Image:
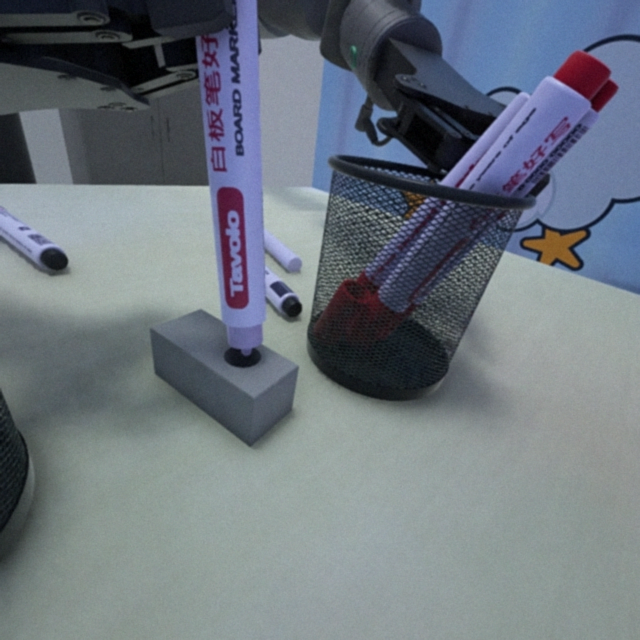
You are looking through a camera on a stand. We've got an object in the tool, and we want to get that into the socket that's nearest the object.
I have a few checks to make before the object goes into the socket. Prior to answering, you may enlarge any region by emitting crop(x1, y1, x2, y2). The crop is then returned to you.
crop(140, 240, 330, 430)
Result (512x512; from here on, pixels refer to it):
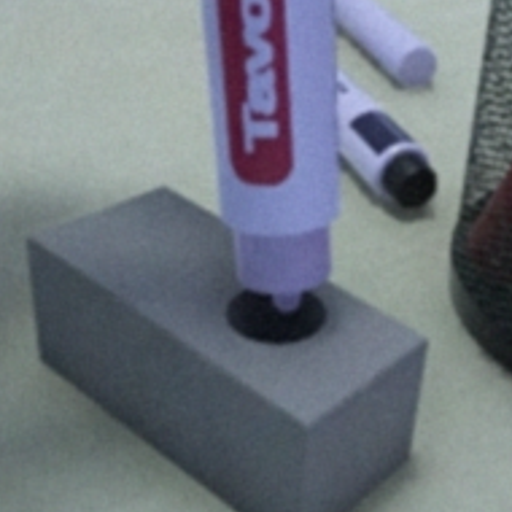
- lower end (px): x=287, y=309
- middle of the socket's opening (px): x=277, y=312
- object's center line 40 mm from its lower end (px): x=271, y=50
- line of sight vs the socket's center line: 52.4°
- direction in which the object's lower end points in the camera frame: [-0.04, 0.91, 0.41]
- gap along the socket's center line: 1 mm
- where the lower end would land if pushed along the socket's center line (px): x=287, y=317
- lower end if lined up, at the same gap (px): x=277, y=305
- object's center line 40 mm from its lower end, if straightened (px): x=303, y=63

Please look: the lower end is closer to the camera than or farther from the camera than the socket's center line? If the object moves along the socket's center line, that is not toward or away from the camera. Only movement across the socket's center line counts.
closer

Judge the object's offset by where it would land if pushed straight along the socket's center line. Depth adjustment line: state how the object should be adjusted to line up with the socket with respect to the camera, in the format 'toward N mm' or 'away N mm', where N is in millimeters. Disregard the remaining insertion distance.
away 1 mm

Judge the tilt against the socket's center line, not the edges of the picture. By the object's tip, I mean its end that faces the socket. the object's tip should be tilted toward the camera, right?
no

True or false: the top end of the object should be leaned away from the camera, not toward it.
False

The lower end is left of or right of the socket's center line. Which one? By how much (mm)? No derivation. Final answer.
right, 2 mm

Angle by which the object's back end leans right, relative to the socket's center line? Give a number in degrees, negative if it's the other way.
-6.0

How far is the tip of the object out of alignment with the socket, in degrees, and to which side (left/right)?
6.0 degrees, right
